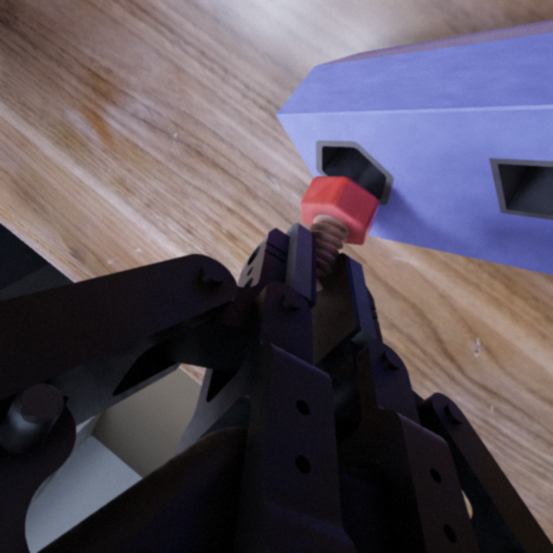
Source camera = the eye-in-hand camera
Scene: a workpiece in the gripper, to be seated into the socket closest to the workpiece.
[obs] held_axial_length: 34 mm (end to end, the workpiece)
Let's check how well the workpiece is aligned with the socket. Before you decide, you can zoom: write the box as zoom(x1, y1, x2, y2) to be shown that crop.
zoom(240, 100, 440, 300)
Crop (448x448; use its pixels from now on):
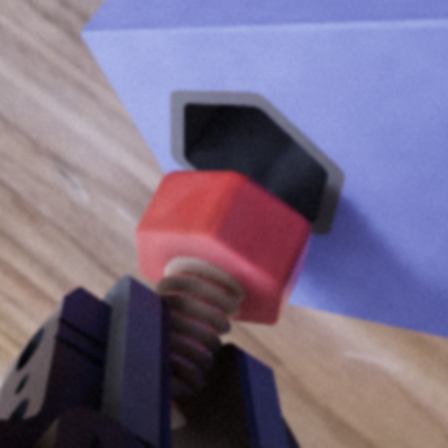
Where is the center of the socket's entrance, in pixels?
(251,164)
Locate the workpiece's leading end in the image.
(239,212)
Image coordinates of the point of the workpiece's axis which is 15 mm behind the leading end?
(197,298)
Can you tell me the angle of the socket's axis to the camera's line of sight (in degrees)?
59
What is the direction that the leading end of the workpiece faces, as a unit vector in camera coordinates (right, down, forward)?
[0.44, -0.86, 0.26]
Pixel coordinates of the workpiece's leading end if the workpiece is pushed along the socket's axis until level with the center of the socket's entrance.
(266,173)
